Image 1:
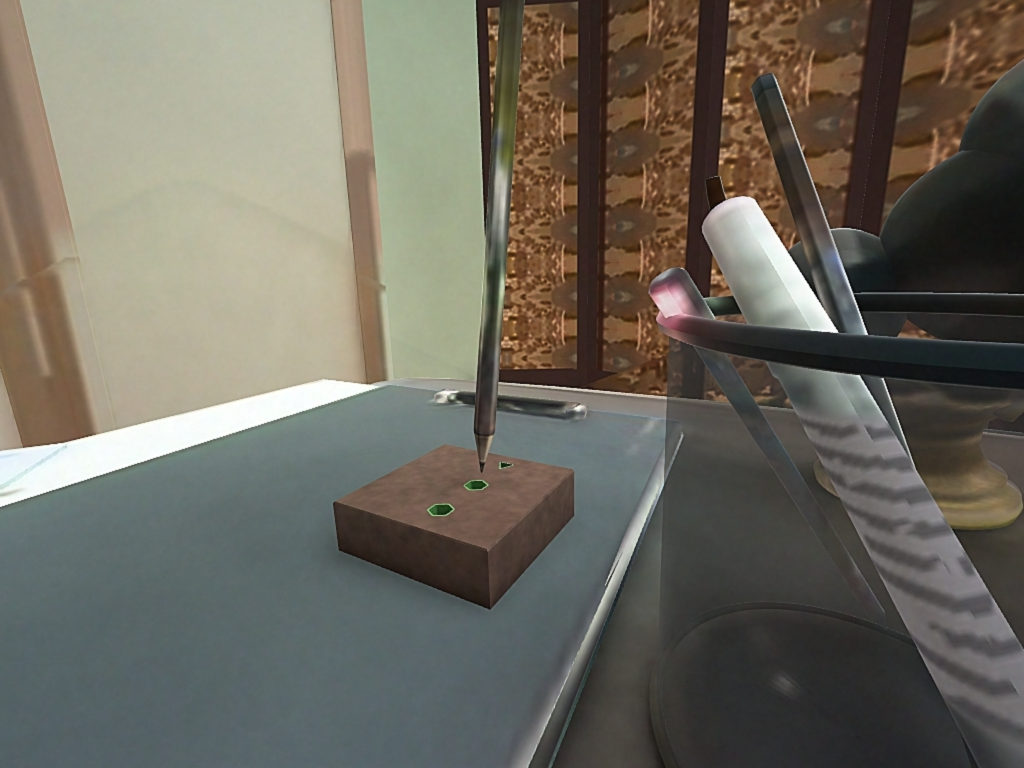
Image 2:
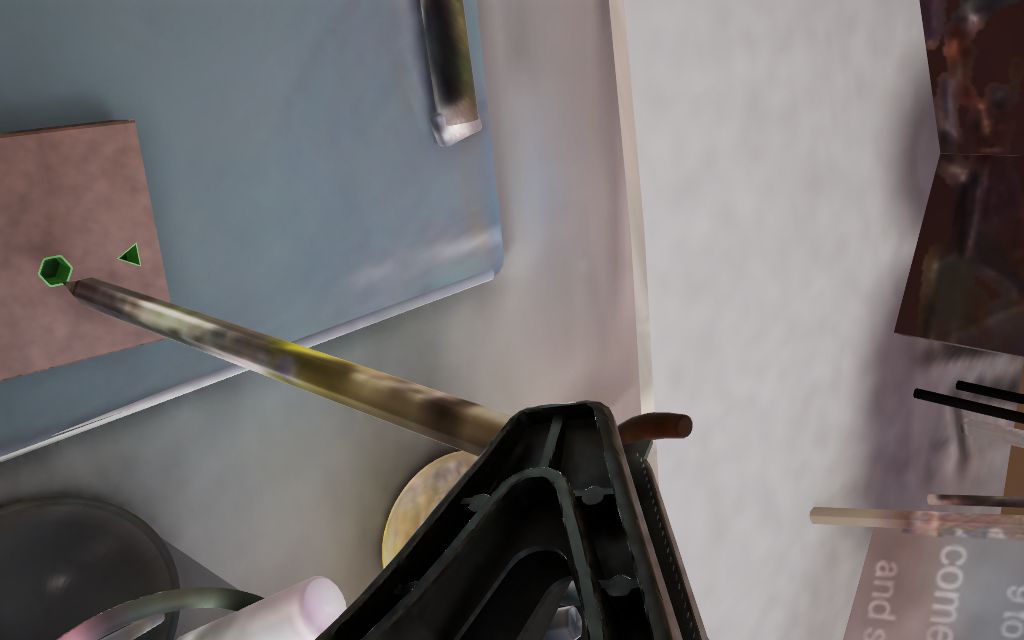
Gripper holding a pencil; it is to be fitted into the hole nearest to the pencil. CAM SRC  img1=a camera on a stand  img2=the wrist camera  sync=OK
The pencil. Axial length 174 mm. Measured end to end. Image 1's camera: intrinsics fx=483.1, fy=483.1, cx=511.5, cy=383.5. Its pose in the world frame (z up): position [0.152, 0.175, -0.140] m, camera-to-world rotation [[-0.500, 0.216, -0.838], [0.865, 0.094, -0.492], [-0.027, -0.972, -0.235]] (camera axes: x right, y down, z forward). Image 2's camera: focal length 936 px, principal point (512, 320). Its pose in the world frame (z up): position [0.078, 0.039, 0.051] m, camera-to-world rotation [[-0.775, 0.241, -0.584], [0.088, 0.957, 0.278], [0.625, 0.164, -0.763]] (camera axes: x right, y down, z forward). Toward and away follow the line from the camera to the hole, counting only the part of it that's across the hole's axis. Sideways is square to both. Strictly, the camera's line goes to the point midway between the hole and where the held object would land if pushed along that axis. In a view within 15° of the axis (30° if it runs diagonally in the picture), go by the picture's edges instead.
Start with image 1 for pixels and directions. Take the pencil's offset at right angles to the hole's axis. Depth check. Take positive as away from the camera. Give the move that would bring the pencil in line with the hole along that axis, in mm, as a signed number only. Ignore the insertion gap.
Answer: +1.3

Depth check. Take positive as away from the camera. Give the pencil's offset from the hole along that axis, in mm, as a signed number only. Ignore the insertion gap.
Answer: -1.3

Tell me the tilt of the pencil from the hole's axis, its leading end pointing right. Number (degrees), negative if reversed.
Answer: -6

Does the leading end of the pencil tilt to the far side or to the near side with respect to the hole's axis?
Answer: Near side

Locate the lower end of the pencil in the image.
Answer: (481, 472)

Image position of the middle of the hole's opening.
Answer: (475, 485)

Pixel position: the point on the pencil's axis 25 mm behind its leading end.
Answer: (486, 401)

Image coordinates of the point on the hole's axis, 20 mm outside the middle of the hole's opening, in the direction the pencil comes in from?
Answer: (473, 431)

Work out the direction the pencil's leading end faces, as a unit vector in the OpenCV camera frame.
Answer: [-0.07, 0.99, 0.14]

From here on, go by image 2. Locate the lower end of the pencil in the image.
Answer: (63, 282)

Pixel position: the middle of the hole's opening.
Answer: (55, 271)

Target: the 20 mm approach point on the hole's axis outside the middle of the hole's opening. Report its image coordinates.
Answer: (76, 281)

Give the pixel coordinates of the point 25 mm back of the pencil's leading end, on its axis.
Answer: (105, 297)

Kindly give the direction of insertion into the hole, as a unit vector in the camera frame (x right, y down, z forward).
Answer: [-0.63, -0.16, 0.76]

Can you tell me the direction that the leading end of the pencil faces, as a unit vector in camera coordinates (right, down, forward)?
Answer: [-0.72, -0.17, 0.67]

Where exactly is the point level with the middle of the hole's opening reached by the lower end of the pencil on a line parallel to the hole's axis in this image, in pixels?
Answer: (58, 280)

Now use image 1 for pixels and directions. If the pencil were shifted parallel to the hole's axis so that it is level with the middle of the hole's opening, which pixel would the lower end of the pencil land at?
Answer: (482, 486)
